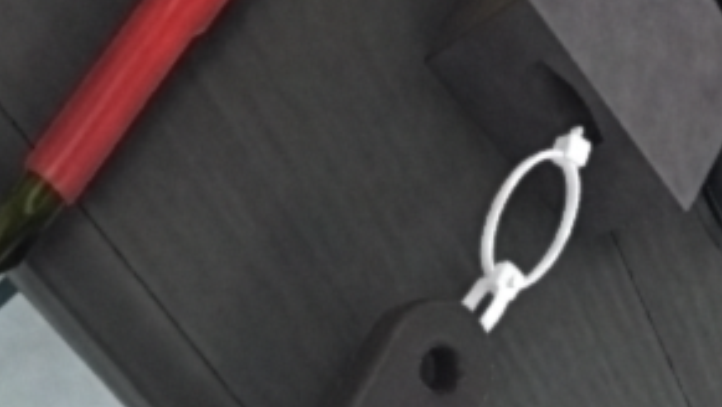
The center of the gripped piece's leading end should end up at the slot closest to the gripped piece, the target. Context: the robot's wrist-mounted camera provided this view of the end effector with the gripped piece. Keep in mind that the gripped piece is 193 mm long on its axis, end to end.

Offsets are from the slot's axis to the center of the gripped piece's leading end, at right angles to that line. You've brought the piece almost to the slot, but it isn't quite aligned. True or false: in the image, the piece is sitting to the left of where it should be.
False
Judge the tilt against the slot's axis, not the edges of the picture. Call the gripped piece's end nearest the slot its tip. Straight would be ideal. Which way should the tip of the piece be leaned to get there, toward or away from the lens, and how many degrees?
Away from the lens, 5°
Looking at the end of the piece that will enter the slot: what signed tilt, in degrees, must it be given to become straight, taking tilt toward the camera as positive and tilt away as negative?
-5°
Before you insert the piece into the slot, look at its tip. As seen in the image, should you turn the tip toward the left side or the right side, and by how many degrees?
The left side, 3 degrees
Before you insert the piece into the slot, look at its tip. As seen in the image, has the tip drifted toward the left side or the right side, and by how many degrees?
The right side, 3 degrees
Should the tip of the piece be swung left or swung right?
It should be swung left.
